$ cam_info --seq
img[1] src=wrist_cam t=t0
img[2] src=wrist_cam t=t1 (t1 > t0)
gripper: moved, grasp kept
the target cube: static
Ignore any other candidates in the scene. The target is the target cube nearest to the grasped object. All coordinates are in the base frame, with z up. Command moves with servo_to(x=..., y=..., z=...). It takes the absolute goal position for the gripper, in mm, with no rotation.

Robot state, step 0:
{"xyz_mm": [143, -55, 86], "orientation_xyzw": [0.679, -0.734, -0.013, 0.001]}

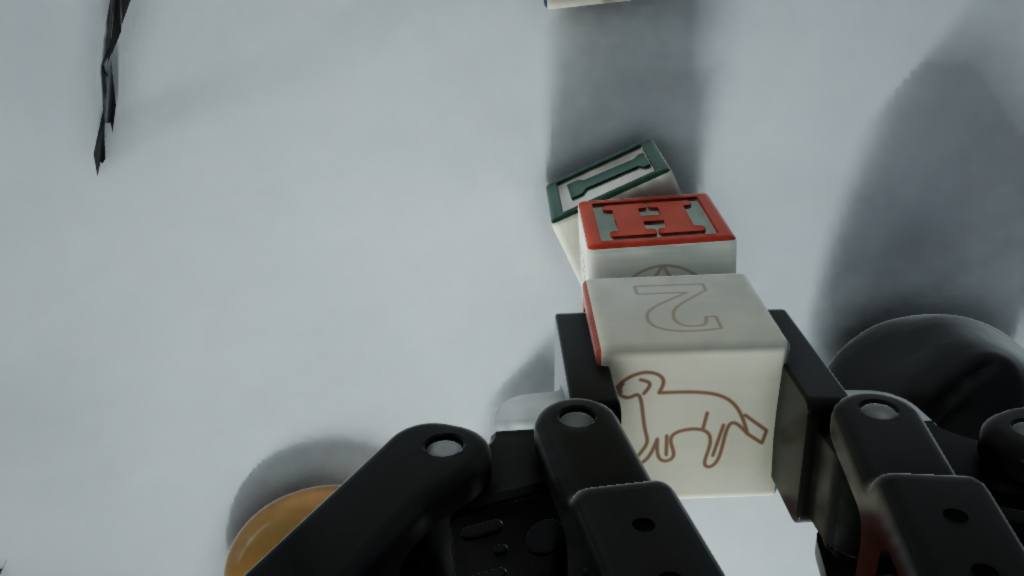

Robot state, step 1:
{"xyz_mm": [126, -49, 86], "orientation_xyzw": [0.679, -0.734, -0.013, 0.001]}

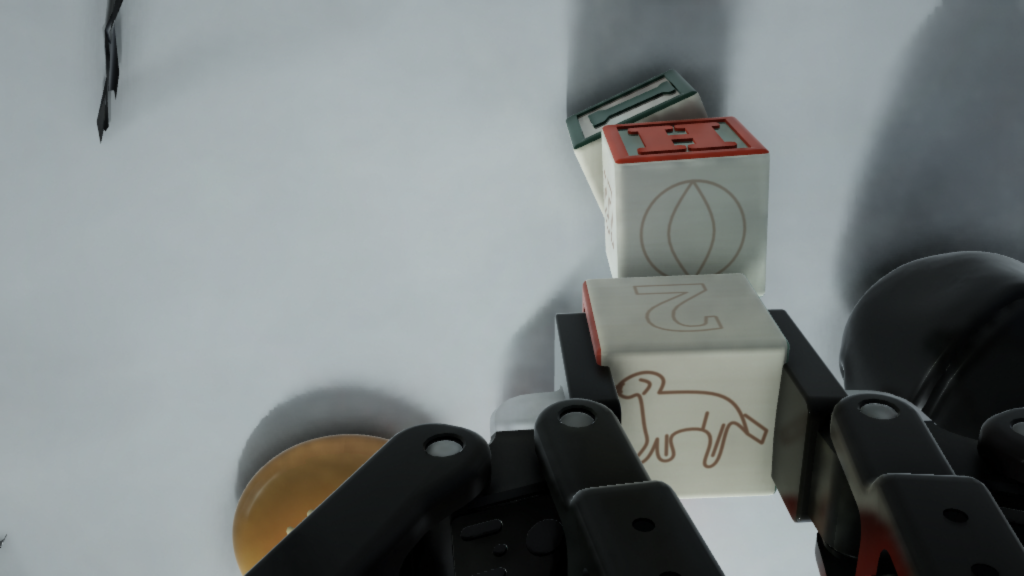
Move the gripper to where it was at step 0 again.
servo_to(x=143, y=-55, z=86)
